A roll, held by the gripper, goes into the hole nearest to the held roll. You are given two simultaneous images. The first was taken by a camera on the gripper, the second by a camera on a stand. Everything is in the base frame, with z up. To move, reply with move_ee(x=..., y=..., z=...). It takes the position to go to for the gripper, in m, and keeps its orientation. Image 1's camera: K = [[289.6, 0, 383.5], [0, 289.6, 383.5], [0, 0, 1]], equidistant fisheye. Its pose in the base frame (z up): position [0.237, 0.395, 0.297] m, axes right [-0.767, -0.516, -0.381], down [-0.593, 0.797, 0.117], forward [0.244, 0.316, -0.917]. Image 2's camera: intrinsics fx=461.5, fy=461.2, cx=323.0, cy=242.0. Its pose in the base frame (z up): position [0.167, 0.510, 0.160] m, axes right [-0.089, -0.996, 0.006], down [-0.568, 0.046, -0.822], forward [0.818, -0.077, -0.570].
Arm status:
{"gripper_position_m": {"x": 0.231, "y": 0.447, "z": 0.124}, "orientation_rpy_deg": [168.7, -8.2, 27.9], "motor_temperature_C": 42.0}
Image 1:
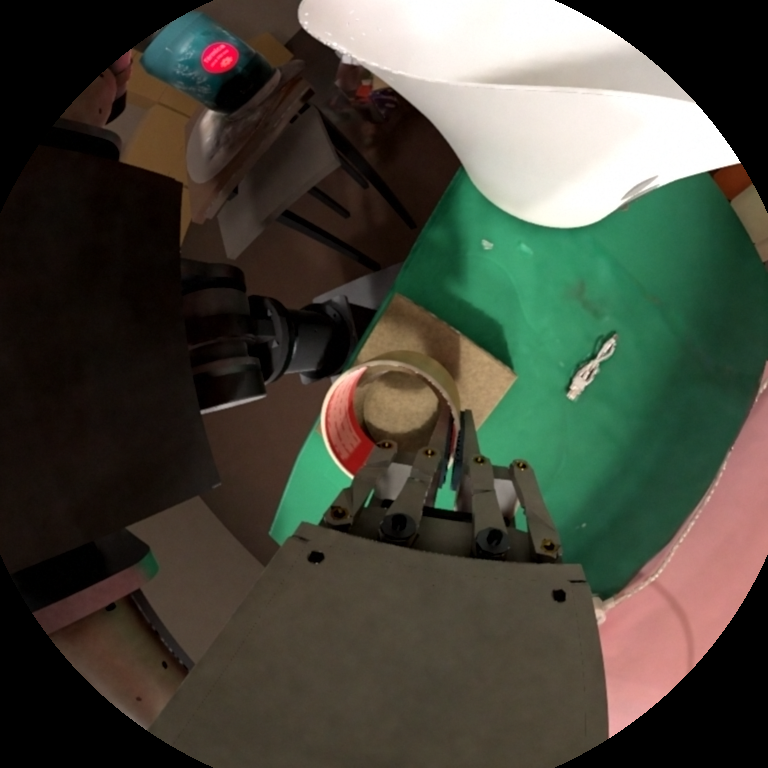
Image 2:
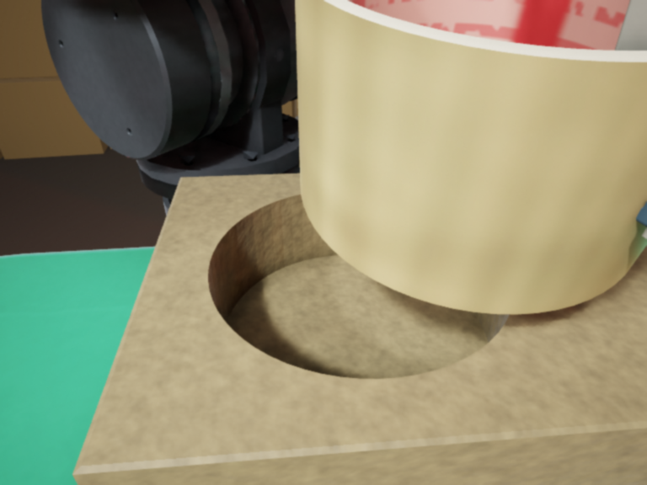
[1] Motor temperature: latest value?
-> 42.0 C
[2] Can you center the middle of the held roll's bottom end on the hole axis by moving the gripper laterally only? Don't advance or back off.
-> move_ee(x=0.234, y=0.471, z=0.124)
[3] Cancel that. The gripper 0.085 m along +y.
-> move_ee(x=0.231, y=0.532, z=0.124)
